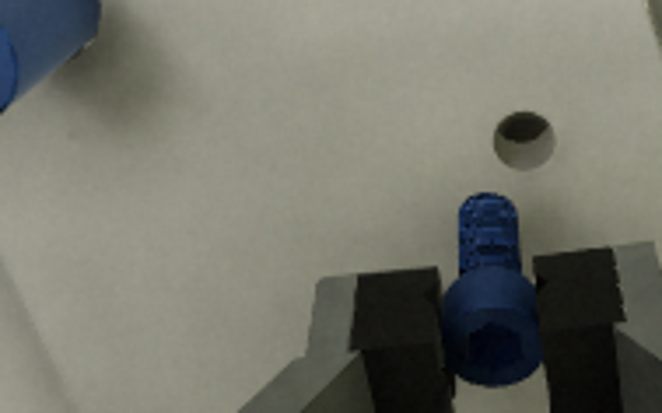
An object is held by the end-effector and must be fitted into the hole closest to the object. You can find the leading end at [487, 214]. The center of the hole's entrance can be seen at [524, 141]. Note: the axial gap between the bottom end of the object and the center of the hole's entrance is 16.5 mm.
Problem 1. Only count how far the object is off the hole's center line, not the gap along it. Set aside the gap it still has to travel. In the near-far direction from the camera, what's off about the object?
It's too far from the camera.
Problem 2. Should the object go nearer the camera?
Yes
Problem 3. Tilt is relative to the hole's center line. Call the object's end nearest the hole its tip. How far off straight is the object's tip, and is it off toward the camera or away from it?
14°, toward the camera
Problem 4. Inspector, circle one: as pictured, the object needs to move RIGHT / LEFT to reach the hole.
Right
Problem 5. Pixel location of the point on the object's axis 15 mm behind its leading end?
[490, 281]
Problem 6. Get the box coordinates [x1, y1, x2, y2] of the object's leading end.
[458, 190, 517, 238]
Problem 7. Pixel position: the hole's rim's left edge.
[493, 143]
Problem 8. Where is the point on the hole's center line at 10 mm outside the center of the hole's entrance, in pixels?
[526, 162]
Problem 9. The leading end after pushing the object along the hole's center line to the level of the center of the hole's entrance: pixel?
[486, 175]
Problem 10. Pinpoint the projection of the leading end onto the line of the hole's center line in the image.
[528, 178]
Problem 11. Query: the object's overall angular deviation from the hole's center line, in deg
14
